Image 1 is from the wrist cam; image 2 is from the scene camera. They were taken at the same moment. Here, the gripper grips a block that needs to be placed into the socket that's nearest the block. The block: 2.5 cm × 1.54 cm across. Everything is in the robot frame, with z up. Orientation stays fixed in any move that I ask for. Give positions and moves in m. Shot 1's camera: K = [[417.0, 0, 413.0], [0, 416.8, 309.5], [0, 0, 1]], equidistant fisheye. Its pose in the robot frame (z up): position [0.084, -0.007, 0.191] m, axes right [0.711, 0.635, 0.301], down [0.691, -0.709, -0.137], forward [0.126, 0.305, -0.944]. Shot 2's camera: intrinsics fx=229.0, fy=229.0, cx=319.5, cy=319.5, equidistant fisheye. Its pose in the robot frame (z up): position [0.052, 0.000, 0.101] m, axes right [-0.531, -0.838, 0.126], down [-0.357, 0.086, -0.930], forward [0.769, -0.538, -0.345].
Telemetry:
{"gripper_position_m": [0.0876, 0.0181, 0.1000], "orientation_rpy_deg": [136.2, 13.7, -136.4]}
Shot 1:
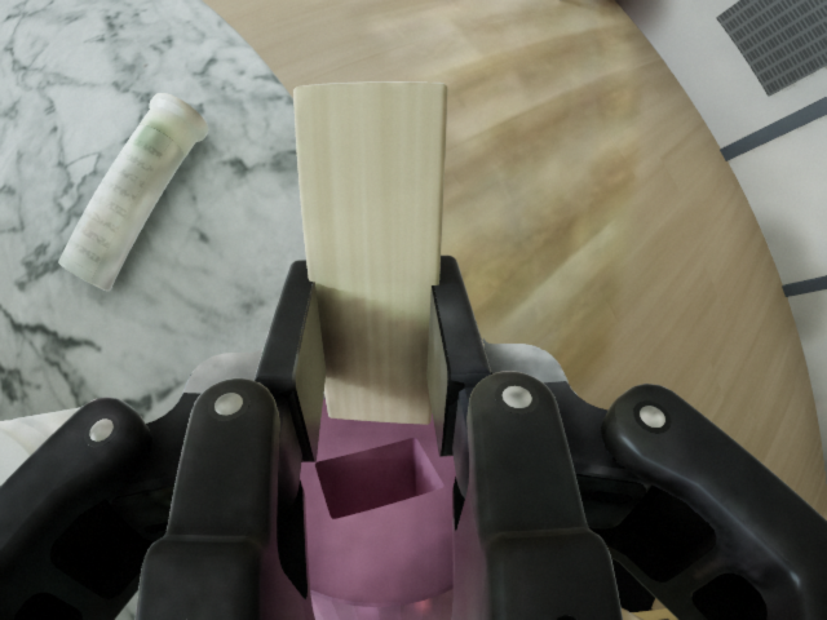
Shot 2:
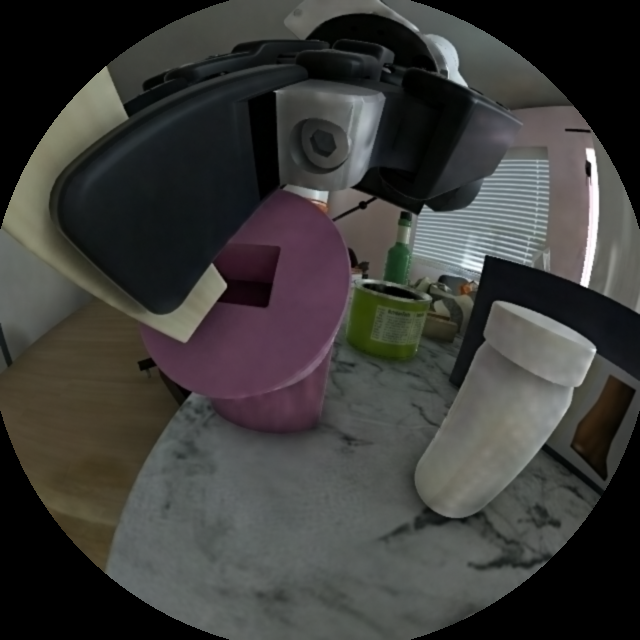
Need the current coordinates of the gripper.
[0.0876, 0.0181, 0.1000]

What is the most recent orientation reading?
[136.2, 13.7, -136.4]

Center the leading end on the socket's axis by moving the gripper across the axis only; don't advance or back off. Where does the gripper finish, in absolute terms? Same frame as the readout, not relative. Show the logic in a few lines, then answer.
Now at [0.0876, 0.0181, 0.1000]
Move by [0.0020, -0.0085, 0.0095]
x: 0.0876 + 0.0020 = 0.0896
y: 0.0181 - 0.0085 = 0.0096
z: 0.1000 + 0.0095 = 0.1095
Answer: [0.0896, 0.0096, 0.1095]

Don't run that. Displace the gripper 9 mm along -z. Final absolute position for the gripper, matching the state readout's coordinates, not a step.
[0.0876, 0.0181, 0.0910]
